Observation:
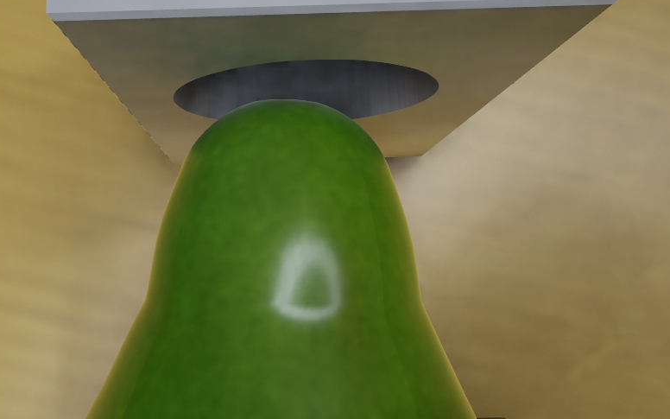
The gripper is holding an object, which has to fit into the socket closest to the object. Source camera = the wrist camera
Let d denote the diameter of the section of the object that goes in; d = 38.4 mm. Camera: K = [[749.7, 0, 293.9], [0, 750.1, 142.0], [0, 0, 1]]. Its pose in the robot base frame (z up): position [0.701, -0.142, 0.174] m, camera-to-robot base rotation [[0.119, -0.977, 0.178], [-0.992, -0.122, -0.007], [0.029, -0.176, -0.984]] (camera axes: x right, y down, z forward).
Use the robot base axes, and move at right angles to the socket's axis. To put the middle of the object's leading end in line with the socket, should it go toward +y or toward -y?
-y
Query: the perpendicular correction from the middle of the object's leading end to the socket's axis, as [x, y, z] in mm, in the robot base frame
[0.5, -3.2, -7.0]
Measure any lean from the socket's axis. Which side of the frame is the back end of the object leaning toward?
Left
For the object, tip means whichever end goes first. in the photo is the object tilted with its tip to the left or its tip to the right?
right
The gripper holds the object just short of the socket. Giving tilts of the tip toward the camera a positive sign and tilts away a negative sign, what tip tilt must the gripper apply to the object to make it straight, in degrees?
-6°
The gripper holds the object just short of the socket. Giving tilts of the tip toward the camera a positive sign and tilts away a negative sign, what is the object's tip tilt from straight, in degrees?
+6°
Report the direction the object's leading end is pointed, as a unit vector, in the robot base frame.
[0.99, 0.11, 0.11]
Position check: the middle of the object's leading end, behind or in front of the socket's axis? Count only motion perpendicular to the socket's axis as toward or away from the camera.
In front
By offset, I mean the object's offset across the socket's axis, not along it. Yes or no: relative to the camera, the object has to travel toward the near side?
No
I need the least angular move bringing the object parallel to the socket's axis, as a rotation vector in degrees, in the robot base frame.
[-1, 6, 3]
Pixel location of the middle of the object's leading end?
(286, 102)
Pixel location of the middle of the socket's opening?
(305, 97)
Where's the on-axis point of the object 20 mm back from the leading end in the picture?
(284, 245)
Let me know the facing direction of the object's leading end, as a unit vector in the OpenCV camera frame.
[0.01, -1.00, 0.06]
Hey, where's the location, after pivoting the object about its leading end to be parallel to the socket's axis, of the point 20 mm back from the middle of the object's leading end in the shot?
(292, 245)
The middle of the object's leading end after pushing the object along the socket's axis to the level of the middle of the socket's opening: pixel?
(285, 86)
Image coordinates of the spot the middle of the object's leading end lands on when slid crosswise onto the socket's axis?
(306, 112)
